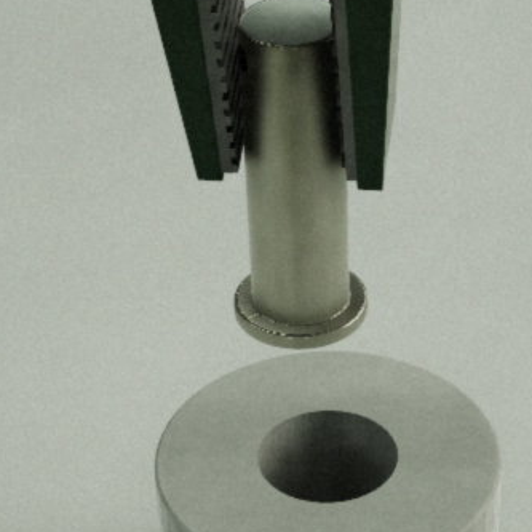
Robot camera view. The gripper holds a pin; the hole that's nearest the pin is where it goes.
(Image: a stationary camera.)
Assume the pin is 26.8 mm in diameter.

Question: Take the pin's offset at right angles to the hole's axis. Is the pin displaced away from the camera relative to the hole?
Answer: Yes
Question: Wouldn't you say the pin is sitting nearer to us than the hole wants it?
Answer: No
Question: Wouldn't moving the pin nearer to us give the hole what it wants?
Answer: Yes
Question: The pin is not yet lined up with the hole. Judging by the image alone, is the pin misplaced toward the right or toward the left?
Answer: Toward the left
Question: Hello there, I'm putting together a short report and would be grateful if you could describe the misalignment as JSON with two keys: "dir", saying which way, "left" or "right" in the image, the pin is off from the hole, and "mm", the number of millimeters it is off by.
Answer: {"dir": "left", "mm": 4.5}
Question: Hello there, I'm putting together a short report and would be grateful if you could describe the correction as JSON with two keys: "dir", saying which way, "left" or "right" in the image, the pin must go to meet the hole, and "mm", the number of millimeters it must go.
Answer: {"dir": "right", "mm": 4.5}
